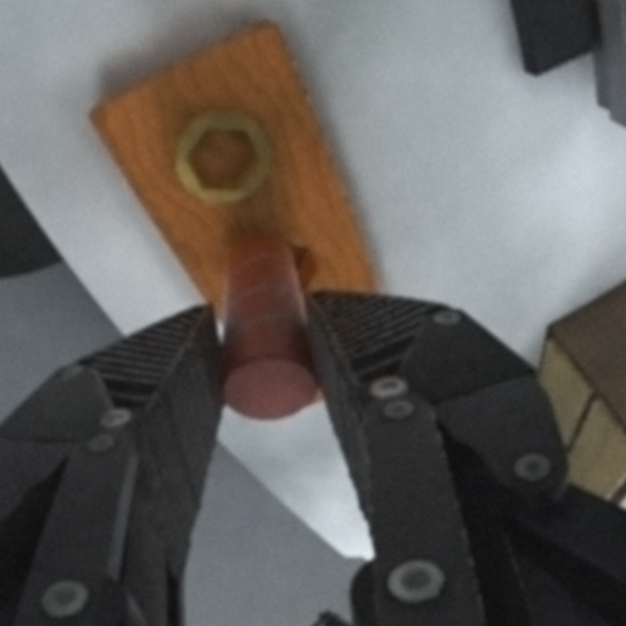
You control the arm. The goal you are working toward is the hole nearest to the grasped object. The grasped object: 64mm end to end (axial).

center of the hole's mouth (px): (283, 271)
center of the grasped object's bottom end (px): (259, 260)
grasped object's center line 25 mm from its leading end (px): (262, 300)
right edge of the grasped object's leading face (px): (291, 252)
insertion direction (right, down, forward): [-0.17, -0.49, 0.85]
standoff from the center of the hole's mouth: 6.1 mm
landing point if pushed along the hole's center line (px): (256, 251)

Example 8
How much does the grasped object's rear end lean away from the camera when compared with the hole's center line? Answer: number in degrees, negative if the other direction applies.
-6

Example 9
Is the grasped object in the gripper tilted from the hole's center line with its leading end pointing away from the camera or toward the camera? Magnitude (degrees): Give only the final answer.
6 degrees away

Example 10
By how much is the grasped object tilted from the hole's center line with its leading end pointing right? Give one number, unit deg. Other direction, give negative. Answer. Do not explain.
4

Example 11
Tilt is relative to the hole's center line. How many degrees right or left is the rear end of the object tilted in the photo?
4° left.

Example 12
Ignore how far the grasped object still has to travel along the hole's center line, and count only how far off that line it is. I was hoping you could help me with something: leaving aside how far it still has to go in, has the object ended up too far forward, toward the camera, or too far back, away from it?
forward

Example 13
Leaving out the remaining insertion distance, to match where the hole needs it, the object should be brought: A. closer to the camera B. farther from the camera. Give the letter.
B

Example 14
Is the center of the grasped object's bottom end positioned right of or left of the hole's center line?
left
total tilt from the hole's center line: 8 degrees
